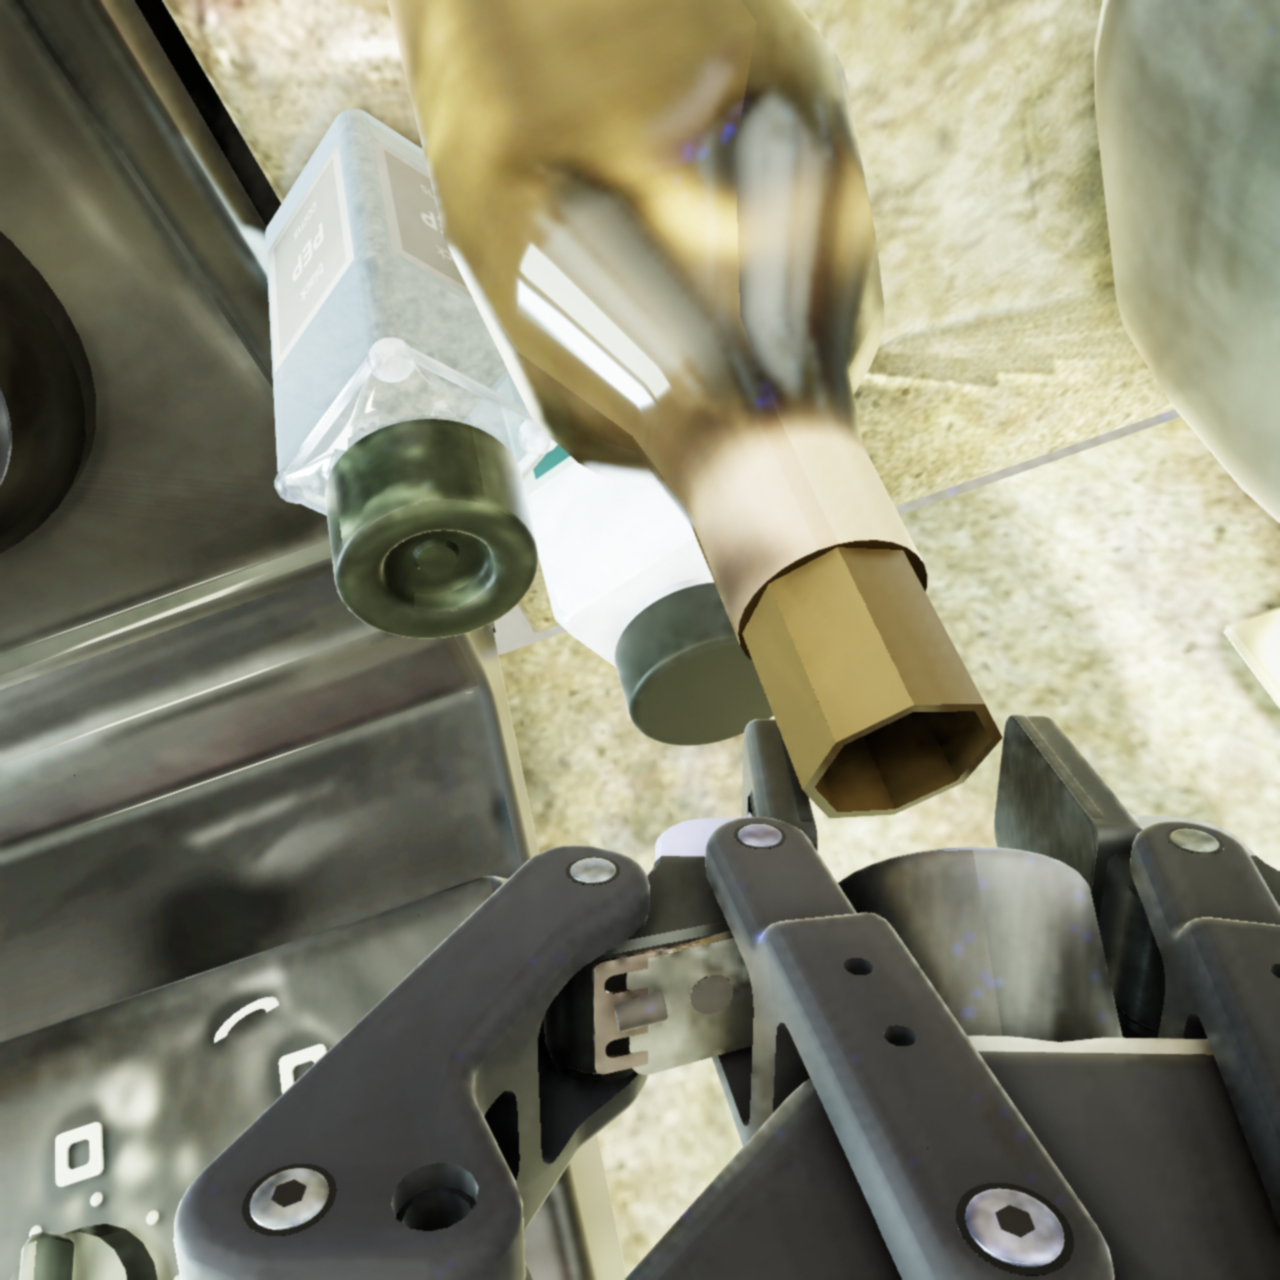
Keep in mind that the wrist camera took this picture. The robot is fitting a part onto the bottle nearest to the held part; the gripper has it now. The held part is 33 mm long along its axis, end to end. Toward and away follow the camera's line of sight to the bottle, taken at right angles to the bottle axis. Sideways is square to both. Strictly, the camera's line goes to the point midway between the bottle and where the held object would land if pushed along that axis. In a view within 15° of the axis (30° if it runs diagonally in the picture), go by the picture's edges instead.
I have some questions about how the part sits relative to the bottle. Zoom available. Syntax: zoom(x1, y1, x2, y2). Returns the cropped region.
zoom(710, 660, 1160, 1110)
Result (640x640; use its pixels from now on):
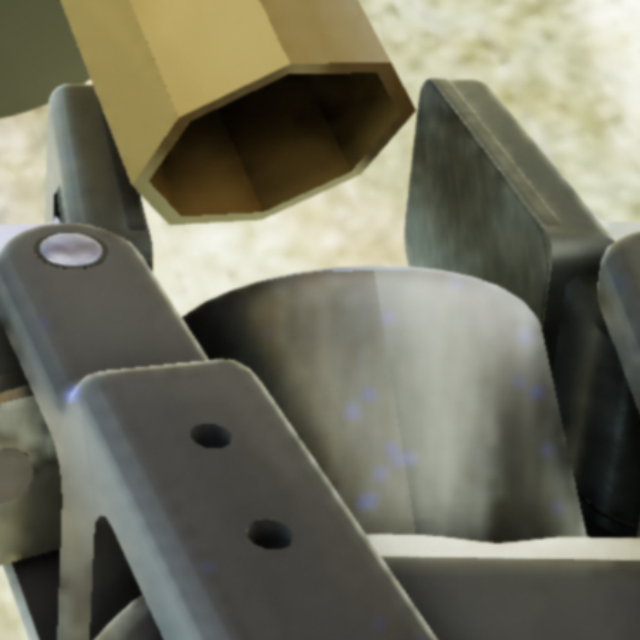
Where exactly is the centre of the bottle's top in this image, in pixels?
(275, 147)
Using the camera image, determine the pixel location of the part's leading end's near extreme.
(312, 262)
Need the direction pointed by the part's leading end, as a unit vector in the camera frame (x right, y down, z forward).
[0.02, -0.83, 0.56]
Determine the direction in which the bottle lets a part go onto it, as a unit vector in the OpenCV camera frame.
[-0.24, -0.76, 0.61]
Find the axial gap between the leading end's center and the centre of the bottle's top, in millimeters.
14.7
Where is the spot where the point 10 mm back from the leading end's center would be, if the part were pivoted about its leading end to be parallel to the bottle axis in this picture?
(394, 444)
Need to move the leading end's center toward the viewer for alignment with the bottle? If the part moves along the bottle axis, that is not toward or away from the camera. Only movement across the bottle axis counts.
Yes
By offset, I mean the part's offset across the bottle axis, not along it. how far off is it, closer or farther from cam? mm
farther, 7.1 mm
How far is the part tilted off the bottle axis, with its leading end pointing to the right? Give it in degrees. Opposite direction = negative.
15.4
